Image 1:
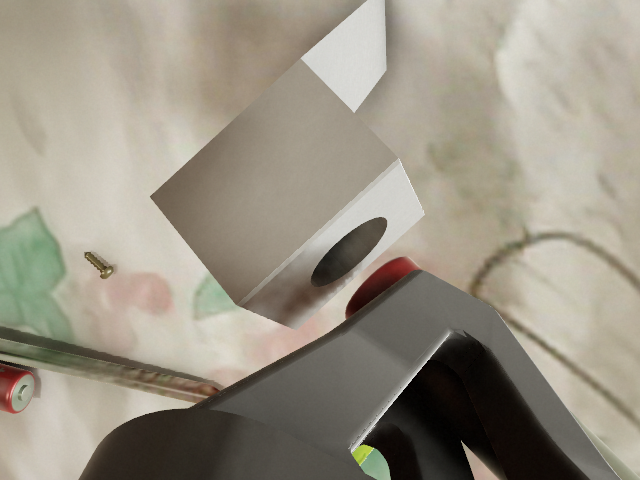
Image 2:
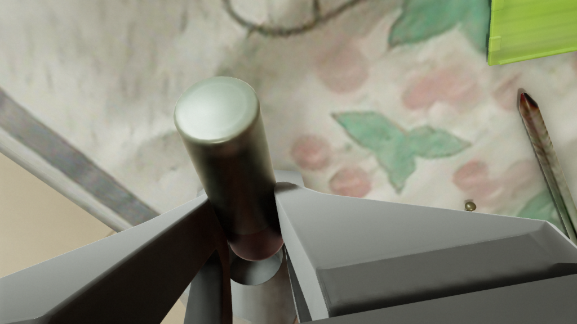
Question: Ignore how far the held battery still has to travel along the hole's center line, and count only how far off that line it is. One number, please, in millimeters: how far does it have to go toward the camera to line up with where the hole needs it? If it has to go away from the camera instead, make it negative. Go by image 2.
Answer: +2.2 mm
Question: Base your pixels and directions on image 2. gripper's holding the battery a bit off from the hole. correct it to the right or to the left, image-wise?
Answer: to the left
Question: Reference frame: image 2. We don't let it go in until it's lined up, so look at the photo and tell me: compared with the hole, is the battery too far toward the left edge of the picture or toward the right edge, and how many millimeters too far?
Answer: Toward the right edge, 2.5 mm
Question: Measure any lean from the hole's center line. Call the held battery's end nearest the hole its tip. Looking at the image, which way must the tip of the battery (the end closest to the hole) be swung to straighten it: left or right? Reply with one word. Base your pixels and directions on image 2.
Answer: left
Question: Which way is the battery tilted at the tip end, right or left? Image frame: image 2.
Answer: Right
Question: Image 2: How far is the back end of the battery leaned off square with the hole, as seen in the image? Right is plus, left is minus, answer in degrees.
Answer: -3°
